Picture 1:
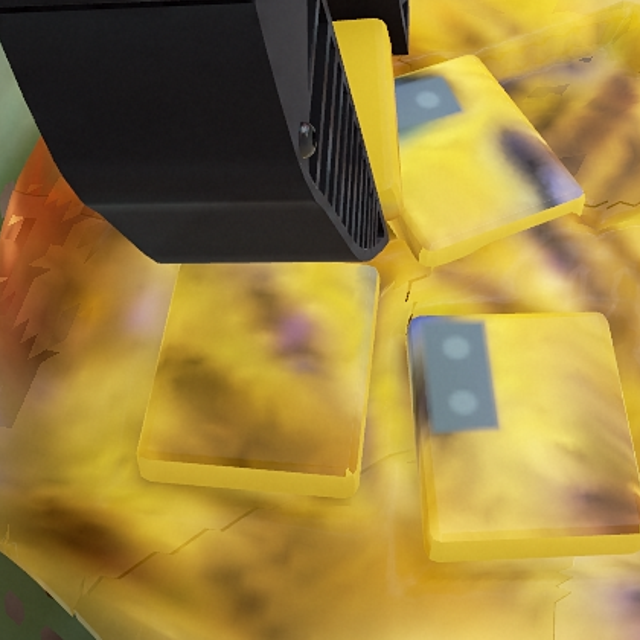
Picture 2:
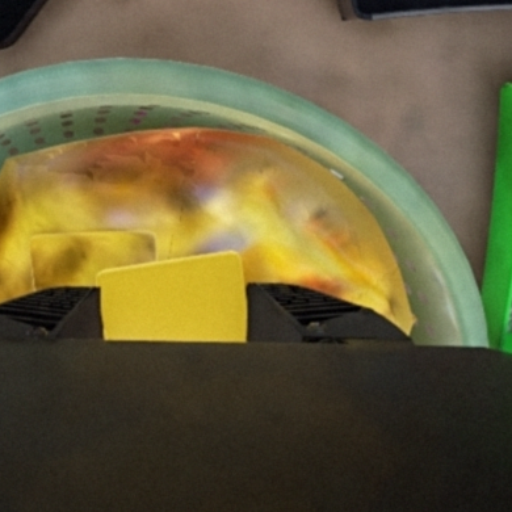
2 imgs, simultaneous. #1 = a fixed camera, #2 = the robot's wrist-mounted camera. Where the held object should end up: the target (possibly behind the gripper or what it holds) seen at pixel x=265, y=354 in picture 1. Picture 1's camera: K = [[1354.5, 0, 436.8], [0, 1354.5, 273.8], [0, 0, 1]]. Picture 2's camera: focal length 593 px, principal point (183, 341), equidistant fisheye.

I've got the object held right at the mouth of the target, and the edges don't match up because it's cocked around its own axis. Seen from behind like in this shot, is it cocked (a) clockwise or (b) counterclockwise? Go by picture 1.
b
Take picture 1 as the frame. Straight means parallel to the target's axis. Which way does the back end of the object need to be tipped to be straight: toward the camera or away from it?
The back end needs to be tipped toward the camera.
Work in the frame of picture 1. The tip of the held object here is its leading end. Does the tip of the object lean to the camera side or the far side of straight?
It leans to the camera side, by 2.3°.
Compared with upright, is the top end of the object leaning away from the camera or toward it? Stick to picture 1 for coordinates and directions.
away
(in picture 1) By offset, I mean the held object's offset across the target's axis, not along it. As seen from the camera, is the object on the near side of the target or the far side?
far
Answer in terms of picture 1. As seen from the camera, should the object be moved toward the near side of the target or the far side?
near
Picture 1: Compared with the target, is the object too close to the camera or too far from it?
Too far
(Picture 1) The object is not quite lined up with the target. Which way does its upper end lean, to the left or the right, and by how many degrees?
To the left, 14.5°
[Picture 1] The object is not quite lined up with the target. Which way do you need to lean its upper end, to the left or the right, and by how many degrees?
To the right, 14.5°
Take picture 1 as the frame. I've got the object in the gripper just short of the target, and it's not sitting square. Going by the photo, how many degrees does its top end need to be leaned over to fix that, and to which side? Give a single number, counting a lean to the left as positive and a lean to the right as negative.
-14.5°
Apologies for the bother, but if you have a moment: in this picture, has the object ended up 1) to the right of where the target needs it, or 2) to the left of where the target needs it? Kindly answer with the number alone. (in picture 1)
1
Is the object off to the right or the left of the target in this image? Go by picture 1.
The right
